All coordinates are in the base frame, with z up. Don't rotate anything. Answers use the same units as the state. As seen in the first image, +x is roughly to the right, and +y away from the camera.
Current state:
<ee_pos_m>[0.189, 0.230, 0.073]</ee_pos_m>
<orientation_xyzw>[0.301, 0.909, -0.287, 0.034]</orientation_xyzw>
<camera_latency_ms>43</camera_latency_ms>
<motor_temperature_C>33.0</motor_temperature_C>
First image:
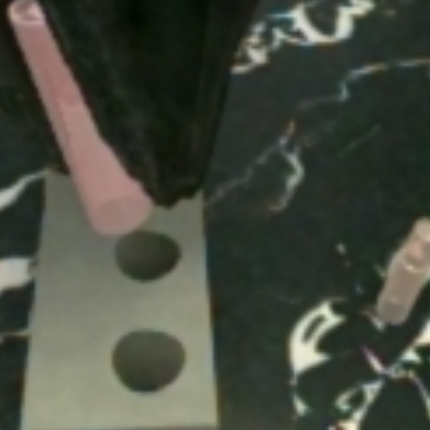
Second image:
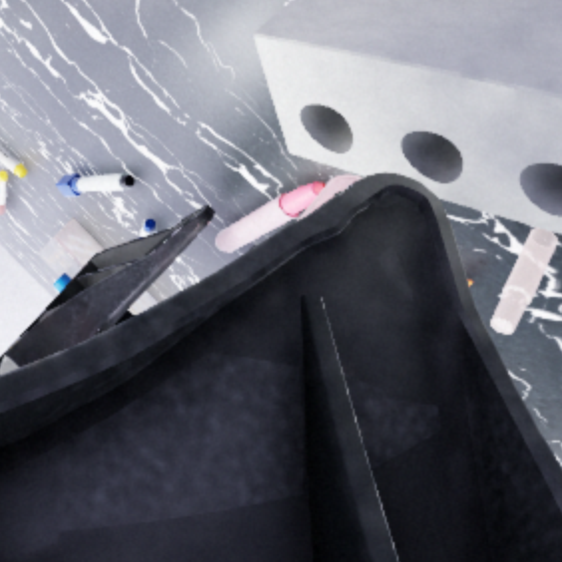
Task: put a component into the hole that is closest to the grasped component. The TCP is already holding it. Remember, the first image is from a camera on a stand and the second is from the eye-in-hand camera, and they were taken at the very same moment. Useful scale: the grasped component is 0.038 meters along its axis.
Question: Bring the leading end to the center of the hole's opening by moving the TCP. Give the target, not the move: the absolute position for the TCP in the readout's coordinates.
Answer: [0.193, 0.236, 0.053]
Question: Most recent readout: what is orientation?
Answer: [0.301, 0.909, -0.287, 0.034]
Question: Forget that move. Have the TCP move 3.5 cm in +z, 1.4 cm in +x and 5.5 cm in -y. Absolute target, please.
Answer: [0.203, 0.175, 0.108]
